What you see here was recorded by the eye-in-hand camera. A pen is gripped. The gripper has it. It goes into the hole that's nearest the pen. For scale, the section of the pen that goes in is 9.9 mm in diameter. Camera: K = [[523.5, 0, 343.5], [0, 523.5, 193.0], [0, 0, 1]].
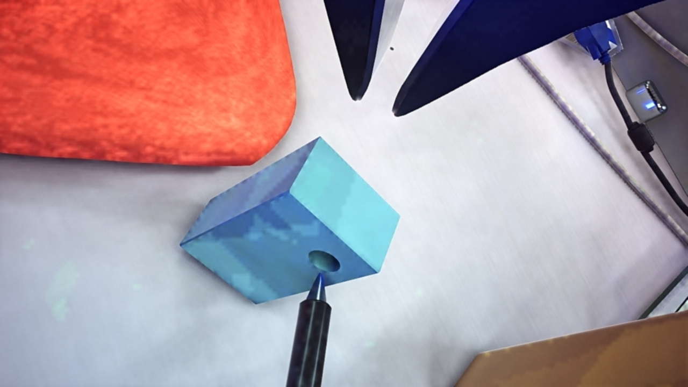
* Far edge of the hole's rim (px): (320,269)
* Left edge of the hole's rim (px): (308,253)

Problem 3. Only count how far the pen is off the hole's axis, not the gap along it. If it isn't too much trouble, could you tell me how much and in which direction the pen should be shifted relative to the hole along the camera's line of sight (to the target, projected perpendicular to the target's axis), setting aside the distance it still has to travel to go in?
4.7 mm toward the camera

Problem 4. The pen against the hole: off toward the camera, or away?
away
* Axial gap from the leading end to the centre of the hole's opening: 1.8 mm
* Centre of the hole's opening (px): (324,261)
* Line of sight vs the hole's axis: 60 degrees
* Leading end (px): (320,273)

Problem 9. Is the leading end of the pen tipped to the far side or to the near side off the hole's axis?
Near side

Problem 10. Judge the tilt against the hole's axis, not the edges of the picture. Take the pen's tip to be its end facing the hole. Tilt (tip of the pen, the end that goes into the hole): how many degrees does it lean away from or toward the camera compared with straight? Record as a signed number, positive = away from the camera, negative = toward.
-8°
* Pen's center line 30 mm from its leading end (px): (305,371)
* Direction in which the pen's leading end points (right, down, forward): [0.12, -0.86, 0.49]
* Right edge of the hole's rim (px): (339,268)
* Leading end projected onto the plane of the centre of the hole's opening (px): (322,268)
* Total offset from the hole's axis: 4.7 mm
